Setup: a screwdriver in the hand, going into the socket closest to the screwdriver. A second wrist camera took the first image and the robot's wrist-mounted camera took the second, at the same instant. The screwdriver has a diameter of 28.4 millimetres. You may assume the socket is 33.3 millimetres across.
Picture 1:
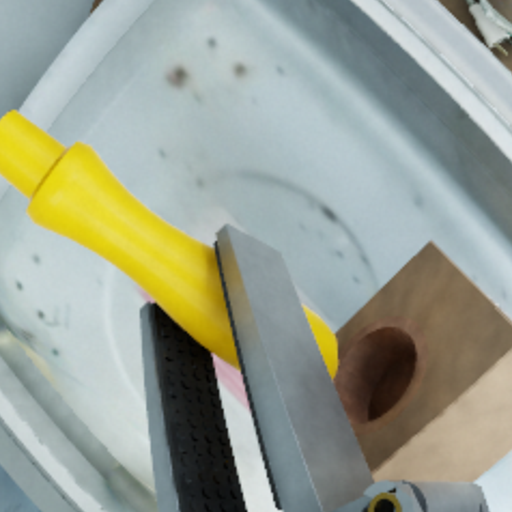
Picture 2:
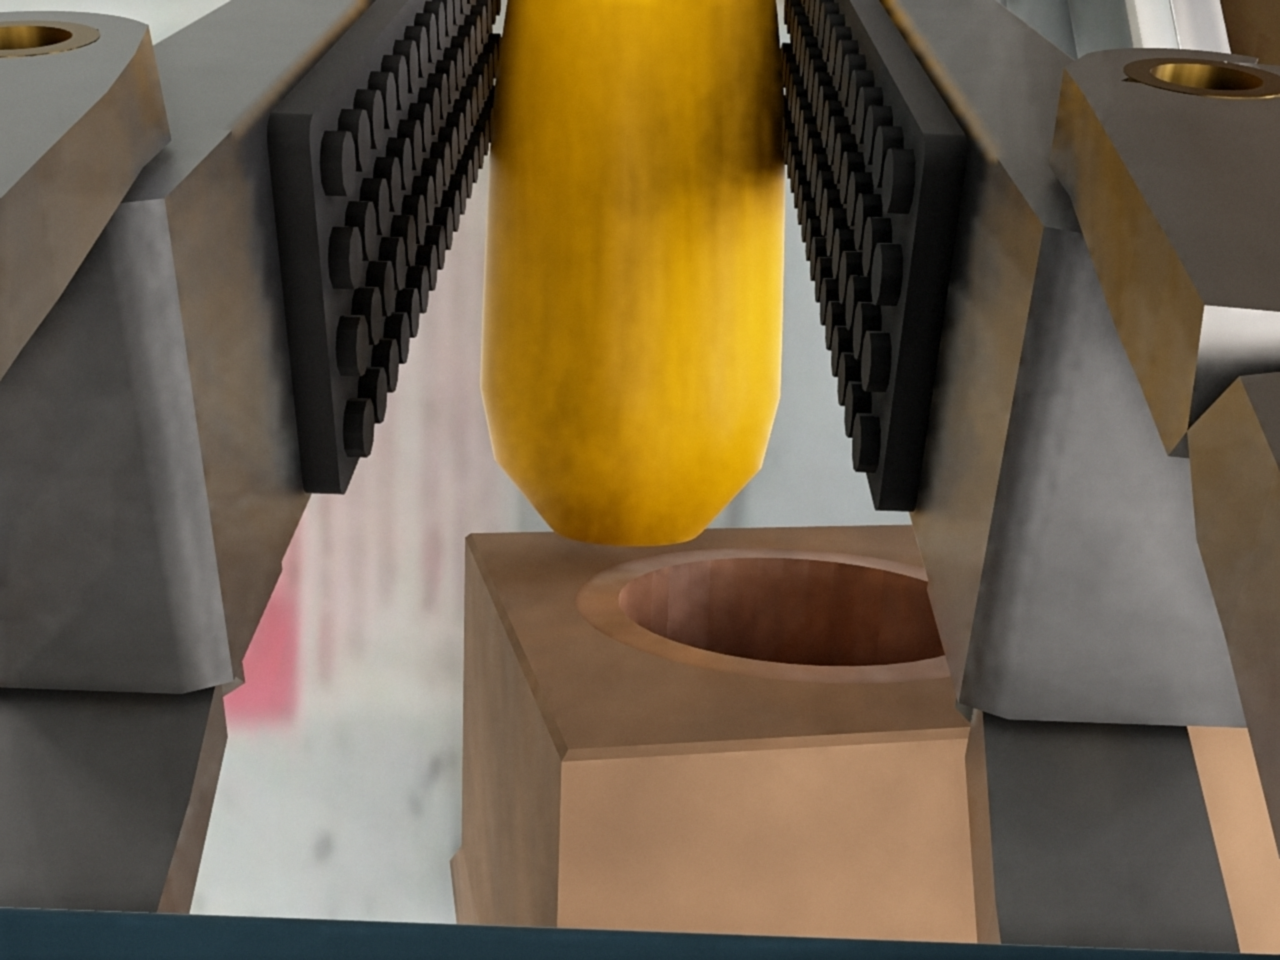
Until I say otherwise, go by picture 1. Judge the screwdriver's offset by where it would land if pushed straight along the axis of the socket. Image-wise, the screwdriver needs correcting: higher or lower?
Higher

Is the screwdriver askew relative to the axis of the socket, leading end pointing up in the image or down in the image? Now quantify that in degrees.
0°

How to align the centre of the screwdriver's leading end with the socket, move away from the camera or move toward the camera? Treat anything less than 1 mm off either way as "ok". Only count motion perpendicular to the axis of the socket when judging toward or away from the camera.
toward

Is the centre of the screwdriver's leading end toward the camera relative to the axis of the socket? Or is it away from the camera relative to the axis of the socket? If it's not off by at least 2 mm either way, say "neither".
away

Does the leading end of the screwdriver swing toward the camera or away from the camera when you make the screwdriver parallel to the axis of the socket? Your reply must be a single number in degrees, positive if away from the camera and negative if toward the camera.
2

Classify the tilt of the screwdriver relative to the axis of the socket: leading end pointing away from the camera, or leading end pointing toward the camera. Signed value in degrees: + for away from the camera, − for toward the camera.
-2
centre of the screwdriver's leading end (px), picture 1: (322, 372)
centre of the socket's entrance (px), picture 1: (372, 373)
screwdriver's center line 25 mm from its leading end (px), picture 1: (265, 334)
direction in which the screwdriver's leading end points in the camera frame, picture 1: [0.68, 0.54, 0.50]
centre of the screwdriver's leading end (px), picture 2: (626, 531)
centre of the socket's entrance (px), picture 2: (800, 605)
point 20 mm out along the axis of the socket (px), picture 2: (813, 388)
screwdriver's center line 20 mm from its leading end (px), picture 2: (630, 324)
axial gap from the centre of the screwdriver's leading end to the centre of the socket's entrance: 0.42 cm
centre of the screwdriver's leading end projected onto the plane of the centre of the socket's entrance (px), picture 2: (625, 572)
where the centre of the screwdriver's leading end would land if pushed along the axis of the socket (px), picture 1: (331, 378)
